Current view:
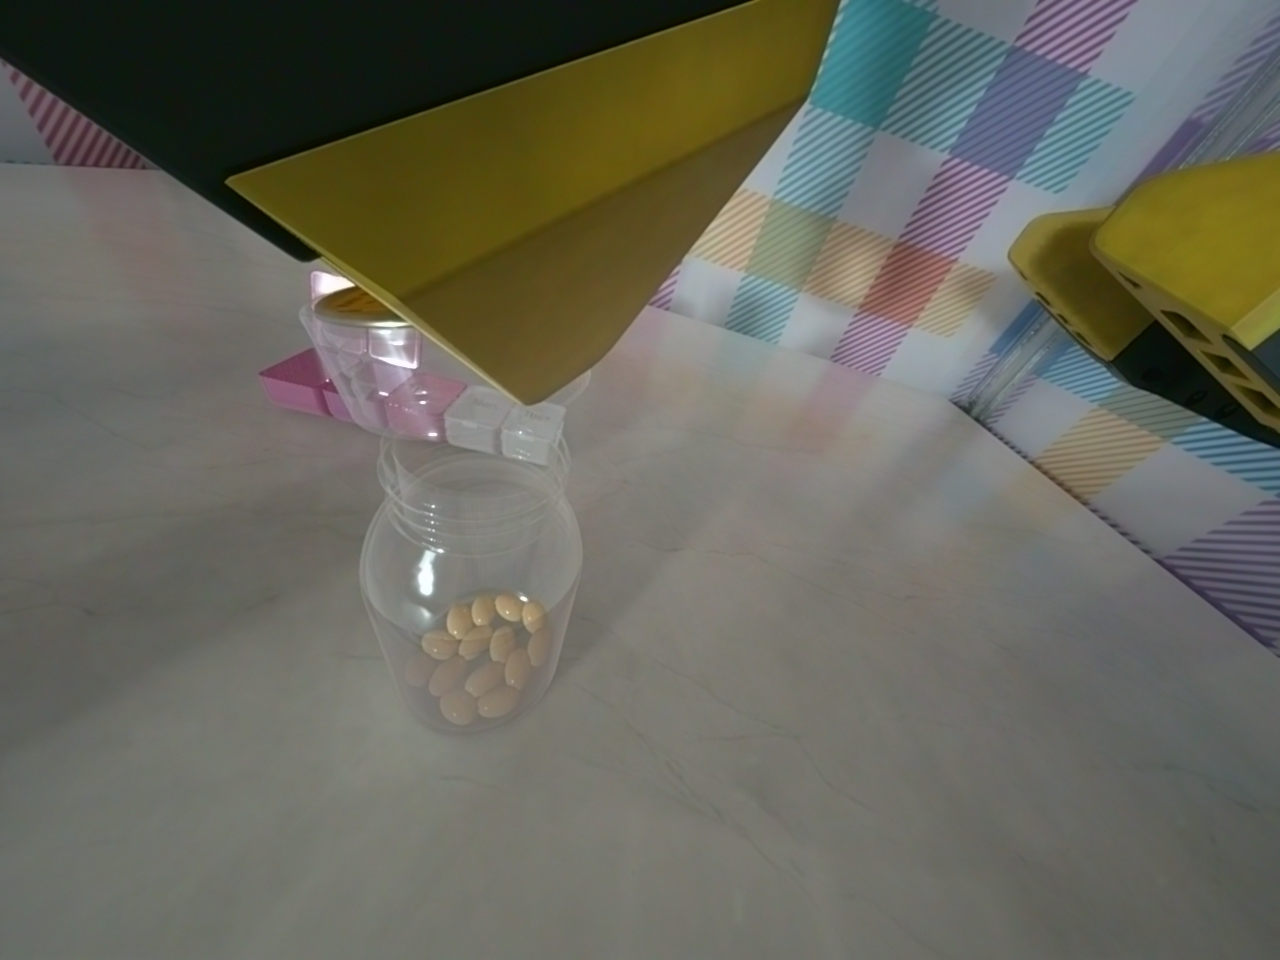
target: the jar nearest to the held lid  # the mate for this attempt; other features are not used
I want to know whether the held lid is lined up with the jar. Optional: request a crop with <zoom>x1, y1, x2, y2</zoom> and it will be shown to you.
<zoom>220, 210, 650, 640</zoom>
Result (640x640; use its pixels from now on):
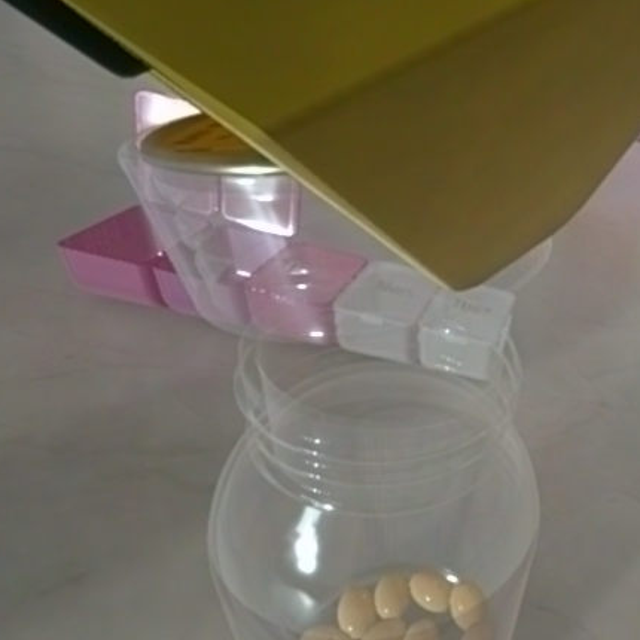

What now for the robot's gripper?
Tilt the held lid's back end 15° to the right and 6° toward the viewer, pivoting on its leading end. Then slide it straight on.
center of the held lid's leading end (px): x=387, y=257
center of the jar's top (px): x=389, y=342
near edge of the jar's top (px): x=391, y=431
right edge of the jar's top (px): x=516, y=346
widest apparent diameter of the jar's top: 281 px
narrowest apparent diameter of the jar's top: 152 px
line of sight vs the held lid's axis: 69°
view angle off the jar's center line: 54°
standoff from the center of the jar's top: 12.3 mm
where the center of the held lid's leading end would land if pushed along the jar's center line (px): x=388, y=341
